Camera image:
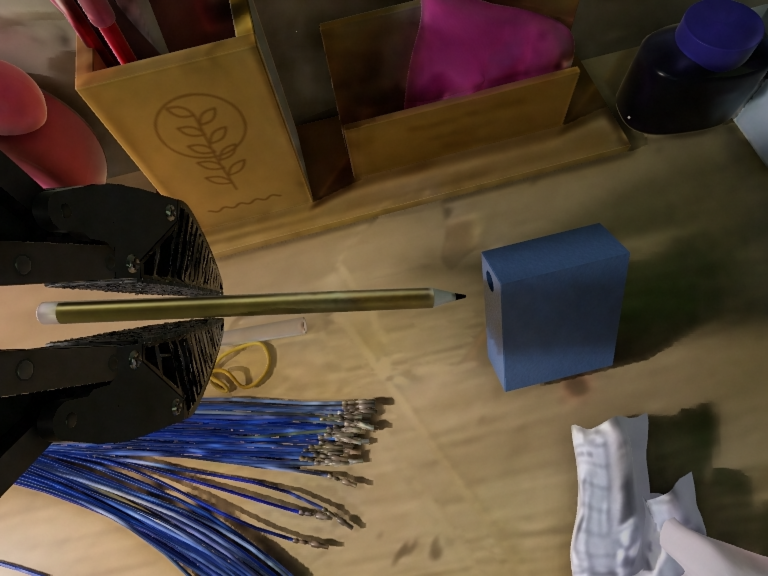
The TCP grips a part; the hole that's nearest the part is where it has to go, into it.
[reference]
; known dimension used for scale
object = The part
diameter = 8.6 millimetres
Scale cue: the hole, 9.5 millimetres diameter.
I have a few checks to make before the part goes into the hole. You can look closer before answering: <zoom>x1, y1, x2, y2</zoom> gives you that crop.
<zoom>390, 220, 540, 370</zoom>
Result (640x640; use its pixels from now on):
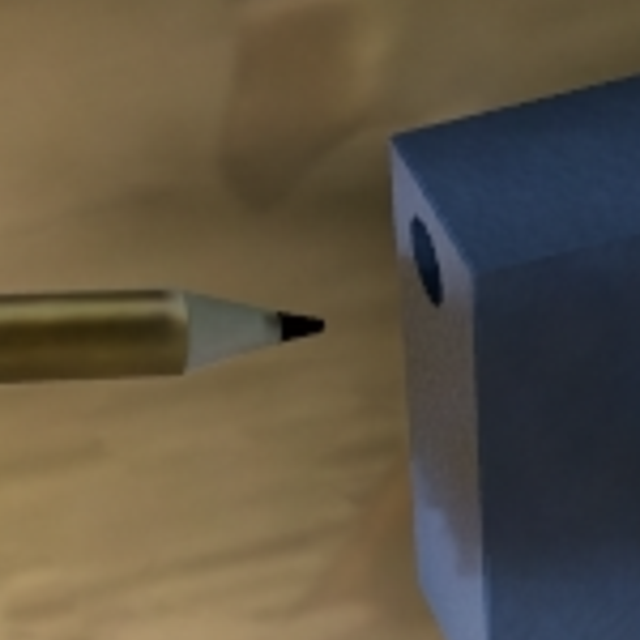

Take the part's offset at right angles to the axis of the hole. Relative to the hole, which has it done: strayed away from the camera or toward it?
toward

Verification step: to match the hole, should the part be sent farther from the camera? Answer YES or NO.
YES

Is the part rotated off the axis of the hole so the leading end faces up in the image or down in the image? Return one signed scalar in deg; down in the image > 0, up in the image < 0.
+11.3

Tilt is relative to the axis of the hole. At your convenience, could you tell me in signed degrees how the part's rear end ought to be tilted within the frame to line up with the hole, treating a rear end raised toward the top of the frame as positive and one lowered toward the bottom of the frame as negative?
-11.3°

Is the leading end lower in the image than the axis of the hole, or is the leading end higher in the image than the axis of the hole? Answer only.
Lower

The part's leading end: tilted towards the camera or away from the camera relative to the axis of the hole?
Away

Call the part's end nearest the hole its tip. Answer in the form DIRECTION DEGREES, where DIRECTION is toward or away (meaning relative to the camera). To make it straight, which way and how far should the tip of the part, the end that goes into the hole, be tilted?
toward 5.5
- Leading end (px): (326, 325)
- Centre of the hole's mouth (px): (426, 261)
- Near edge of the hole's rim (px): (437, 258)
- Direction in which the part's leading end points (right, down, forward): [0.99, -0.04, 0.11]
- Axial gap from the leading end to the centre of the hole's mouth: 12.0 mm
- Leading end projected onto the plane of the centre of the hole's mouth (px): (446, 295)
